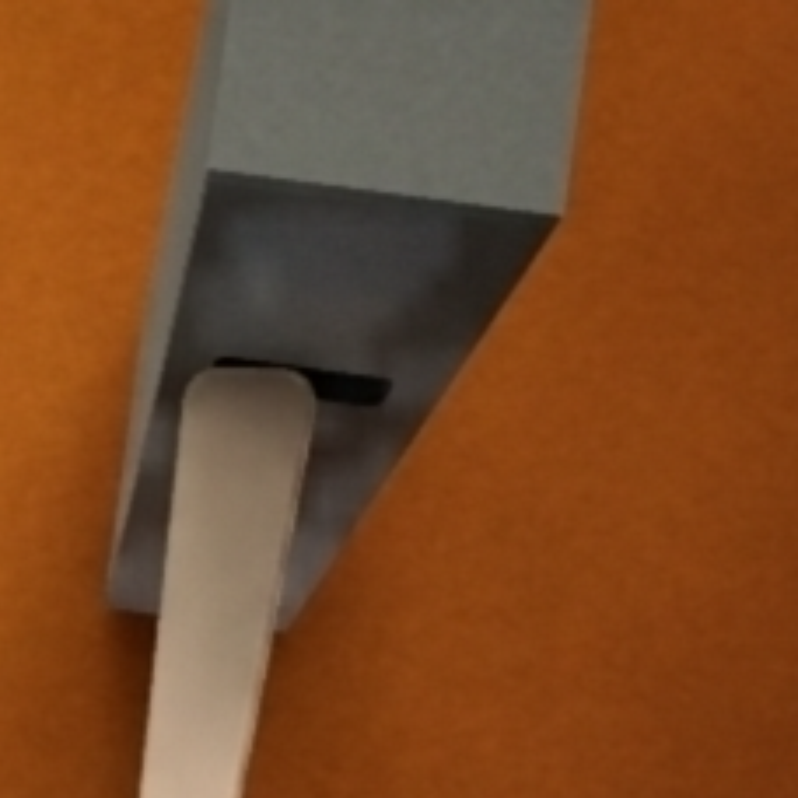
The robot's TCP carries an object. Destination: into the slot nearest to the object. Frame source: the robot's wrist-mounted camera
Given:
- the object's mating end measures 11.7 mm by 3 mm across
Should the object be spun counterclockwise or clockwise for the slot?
Clockwise

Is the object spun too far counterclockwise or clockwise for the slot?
Counterclockwise

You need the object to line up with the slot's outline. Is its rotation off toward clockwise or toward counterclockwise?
It's off toward counterclockwise.

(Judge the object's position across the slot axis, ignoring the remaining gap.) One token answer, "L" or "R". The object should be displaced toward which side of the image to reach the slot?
R

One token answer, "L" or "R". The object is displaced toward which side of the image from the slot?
L

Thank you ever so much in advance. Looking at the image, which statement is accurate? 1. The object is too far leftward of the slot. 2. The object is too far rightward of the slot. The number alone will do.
1

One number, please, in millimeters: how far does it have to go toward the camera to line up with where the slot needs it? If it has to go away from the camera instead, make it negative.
-2 mm

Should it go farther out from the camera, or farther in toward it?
Farther out from the camera, 2 mm.
